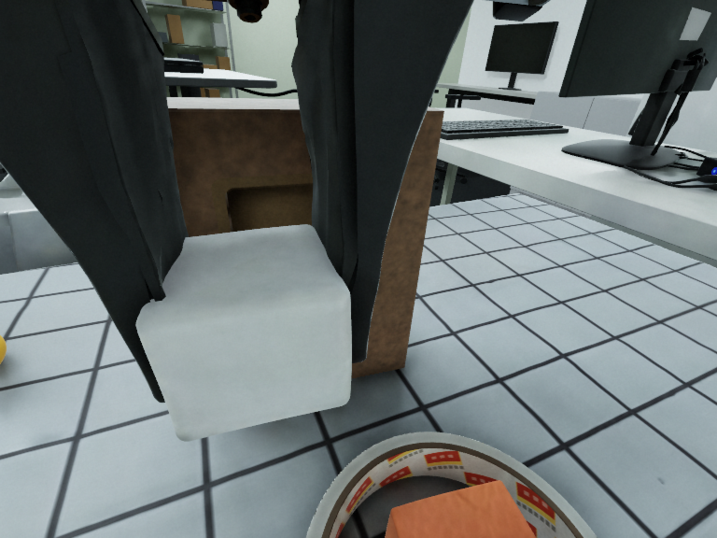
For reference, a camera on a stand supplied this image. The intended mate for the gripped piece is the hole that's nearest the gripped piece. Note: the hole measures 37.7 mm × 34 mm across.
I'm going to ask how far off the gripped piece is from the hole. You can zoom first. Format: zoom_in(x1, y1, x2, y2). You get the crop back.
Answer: zoom_in(40, 0, 410, 370)
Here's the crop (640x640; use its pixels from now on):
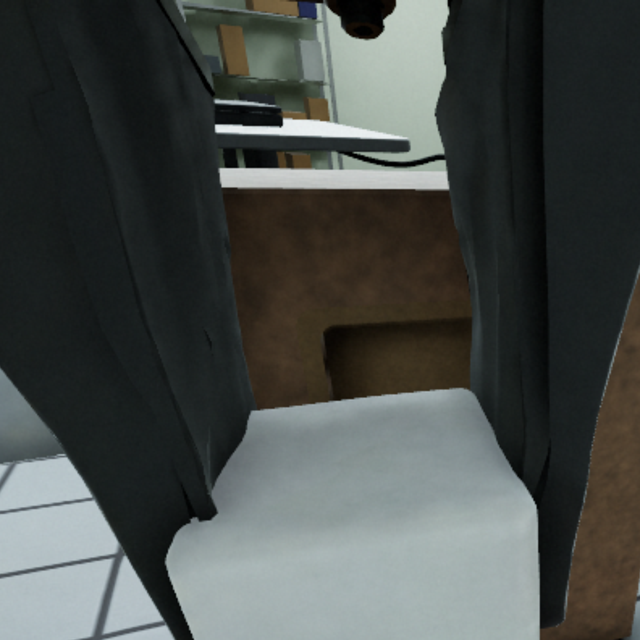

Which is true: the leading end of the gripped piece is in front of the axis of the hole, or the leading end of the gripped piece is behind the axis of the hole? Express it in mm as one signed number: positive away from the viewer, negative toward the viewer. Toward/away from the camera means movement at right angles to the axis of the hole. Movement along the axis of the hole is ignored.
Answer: -6

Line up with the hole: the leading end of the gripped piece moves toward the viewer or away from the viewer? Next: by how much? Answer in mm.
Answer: away, 6 mm

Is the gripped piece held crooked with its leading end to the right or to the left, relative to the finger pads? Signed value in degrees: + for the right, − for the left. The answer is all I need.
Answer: 0

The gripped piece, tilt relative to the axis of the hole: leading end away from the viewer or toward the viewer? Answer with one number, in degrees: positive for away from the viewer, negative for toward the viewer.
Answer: +3

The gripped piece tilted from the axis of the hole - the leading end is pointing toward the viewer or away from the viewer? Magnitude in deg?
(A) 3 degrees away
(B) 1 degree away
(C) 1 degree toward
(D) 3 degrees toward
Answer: A

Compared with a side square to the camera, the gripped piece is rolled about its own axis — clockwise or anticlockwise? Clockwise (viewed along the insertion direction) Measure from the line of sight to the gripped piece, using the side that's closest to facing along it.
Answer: anticlockwise

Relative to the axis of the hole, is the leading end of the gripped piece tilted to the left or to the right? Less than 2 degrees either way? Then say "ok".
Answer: ok

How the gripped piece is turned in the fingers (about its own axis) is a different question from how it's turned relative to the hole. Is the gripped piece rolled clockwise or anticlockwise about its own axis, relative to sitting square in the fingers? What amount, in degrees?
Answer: anticlockwise, 1 degree

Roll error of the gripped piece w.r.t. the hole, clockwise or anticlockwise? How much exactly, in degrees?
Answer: anticlockwise, 1 degree
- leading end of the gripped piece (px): x=370, y=485
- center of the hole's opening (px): x=427, y=400
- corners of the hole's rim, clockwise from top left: x=317, y=324, x=517, y=314, x=515, y=460, x=343, y=480
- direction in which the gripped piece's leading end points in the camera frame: [-0.30, -0.45, 0.84]
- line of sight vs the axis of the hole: 25 degrees
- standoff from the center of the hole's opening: 39 mm
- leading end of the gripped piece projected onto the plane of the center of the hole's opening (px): x=362, y=380
